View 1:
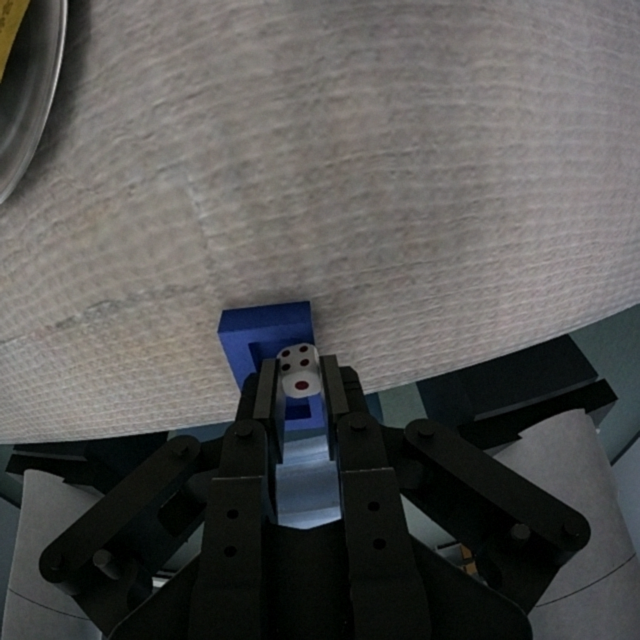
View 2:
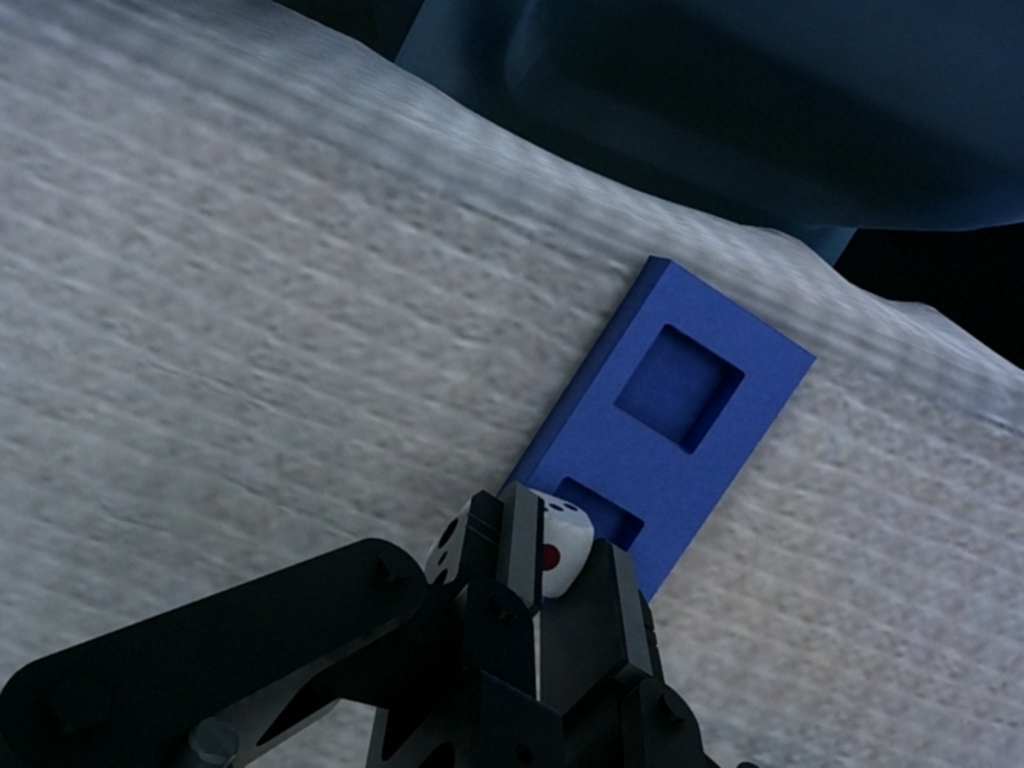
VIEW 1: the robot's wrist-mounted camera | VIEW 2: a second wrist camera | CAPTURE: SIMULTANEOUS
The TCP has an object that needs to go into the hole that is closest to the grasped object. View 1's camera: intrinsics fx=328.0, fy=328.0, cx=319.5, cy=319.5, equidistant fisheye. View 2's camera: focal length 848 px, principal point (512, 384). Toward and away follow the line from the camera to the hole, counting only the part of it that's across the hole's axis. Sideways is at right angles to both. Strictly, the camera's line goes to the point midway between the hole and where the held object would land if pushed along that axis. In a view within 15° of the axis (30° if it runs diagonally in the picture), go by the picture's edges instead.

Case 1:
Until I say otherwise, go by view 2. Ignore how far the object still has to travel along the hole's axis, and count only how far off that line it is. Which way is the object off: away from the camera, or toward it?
toward
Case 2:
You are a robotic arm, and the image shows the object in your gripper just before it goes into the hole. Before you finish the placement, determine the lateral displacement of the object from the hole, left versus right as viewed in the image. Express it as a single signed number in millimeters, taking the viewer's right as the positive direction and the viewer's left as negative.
-7.7 mm
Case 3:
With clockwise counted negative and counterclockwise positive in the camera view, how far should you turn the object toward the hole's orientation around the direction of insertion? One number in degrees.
-10°
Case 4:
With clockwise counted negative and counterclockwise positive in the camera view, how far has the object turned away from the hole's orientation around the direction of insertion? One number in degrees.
+10°
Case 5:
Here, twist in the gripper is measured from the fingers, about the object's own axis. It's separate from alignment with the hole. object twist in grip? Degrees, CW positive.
-13°
